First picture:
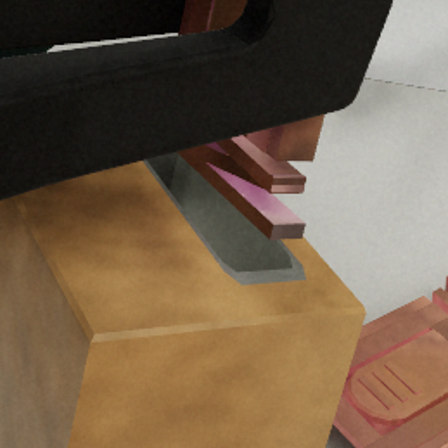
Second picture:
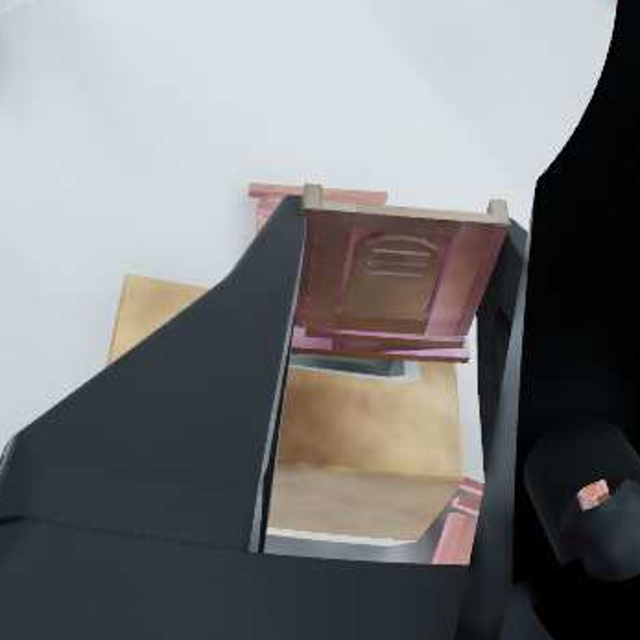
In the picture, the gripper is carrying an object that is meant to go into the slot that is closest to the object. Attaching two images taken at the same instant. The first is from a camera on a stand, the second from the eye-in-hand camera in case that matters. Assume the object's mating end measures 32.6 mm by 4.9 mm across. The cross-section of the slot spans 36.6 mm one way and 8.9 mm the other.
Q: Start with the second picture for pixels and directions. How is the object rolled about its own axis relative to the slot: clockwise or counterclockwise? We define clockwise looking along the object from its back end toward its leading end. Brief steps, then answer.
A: Across its leading end, its midline runs from [271, 341] to [466, 353]
Matched to the slot, that would run from [272, 339] to [466, 356]
So it's rolled about 2° counterclockwise
=> Counterclockwise

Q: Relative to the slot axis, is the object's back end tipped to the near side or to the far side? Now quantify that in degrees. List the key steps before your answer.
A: Leading end at [370, 348]
30 mm back along its center line: [401, 233]
If it were straight, that would be at [418, 239]
The difference has a component of 0.8 px to the far side
At about 5.24 px/mm, that's 0.8 / 5.24 = 0.2 mm
Its back end leans asin(0.2 / 30) = 0° that way
=> 0°

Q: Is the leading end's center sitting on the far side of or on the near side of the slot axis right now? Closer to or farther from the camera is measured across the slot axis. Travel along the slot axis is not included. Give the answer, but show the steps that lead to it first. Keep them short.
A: The second picture: leading end at [370, 348], slot at [301, 343]
The first picture: leading end at [221, 179], slot at [207, 196]
Let g be the gap along the axis, d the offset away from the second picture's camera, and s the offset to the right in the second picture
s ≈ 11.1 mm
In the second picture it looks 2.7 mm out along the axis: 0.55 g + 0.84 d - 0.05 s = 2.7
In the first picture it looks 2.2 mm out along the axis: 0.9 g + 0.09 d - 0.43 s = 2.2
Solving: g = 7.9 mm, d = -1.3 mm
=> Near side

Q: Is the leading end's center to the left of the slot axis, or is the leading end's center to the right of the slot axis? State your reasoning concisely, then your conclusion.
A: Leading end at [370, 348], slot at [301, 343]
Gap along the axis ≈ 8.0 mm
Pushed straight in, it lands at [360, 372]
Its miss has a component of 64.8 px right
Scale that way ≈ 5.82 px/mm
Offset = 64.8 / 5.82 = 11.1 mm
=> Right
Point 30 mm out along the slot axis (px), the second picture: [335, 239]
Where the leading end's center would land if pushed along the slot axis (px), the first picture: [206, 238]

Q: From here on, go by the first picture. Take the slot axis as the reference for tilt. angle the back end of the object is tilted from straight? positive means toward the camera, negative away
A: -5°
